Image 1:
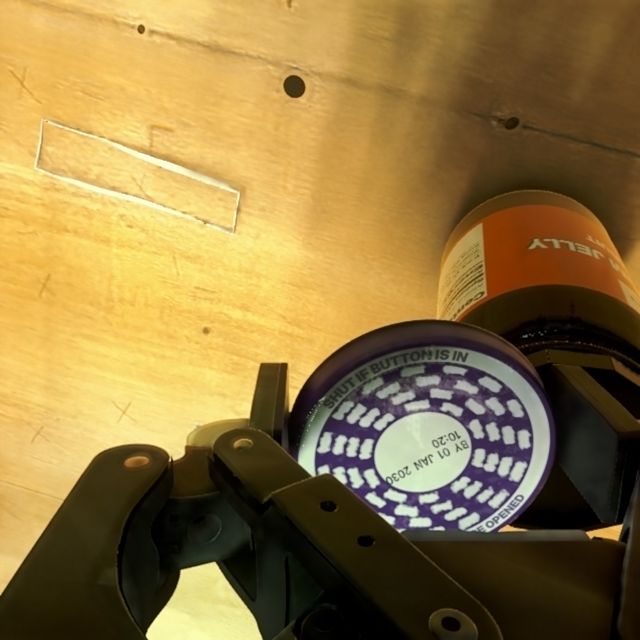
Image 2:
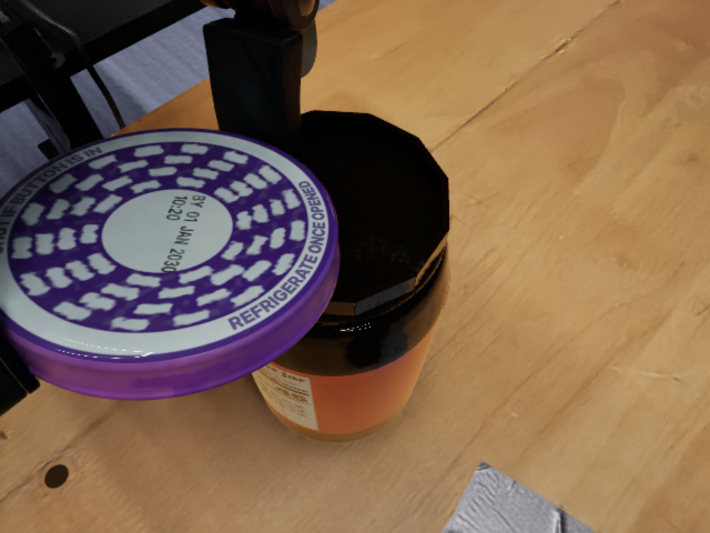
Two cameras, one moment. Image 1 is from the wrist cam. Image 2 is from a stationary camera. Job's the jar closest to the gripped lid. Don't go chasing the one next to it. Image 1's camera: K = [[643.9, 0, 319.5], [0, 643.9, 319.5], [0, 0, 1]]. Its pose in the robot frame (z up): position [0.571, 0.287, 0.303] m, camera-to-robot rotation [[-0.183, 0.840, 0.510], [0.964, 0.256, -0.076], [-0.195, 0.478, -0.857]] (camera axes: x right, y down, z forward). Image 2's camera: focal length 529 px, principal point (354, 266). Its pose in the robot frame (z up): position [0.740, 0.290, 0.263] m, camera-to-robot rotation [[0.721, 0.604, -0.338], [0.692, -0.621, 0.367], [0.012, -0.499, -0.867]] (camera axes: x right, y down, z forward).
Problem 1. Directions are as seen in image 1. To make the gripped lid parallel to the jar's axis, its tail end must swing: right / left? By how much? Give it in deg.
left, 14.2°

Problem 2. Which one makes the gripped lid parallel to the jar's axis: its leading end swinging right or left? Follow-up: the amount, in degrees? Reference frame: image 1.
right, 14.2°

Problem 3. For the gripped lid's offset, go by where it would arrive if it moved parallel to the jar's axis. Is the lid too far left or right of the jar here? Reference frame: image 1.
left

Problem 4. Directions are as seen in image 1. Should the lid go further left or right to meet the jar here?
right

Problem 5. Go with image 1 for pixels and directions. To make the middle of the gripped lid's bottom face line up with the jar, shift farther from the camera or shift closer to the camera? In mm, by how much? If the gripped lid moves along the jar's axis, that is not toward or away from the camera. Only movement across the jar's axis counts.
farther, 17.9 mm

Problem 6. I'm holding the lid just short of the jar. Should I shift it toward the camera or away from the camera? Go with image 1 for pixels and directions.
I should shift it away from the camera.

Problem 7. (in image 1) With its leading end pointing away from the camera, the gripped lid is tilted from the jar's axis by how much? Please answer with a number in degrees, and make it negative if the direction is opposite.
1.5
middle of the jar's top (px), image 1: (558, 455)
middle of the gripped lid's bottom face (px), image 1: (417, 436)
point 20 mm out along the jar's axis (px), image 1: (568, 508)
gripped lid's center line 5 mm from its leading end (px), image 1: (421, 448)
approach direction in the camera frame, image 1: [0.19, -0.48, 0.86]
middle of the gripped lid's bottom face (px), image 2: (174, 253)
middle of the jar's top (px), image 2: (331, 195)
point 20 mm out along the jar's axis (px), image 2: (328, 139)
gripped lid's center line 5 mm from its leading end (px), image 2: (170, 235)
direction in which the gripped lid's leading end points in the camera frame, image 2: [-0.09, 0.69, 0.72]
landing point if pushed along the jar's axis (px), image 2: (192, 285)
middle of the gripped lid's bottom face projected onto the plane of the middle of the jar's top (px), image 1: (421, 404)
